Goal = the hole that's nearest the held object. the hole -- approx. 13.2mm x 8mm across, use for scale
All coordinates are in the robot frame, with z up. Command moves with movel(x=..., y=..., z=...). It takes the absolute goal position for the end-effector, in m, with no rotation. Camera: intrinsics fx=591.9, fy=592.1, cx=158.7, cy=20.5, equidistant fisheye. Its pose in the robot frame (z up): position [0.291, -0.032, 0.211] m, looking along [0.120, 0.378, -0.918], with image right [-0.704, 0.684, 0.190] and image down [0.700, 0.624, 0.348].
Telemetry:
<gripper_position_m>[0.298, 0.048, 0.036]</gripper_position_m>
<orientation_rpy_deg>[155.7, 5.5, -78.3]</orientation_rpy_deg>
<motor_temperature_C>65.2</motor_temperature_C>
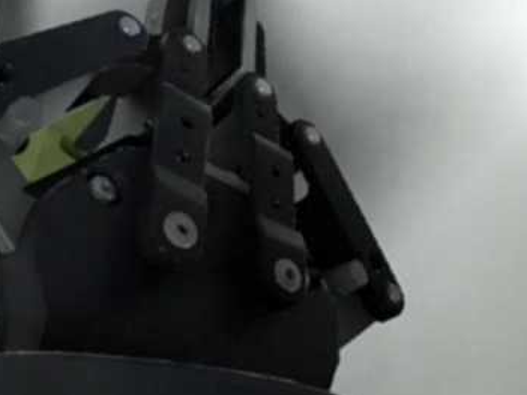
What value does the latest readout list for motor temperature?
65.2 C
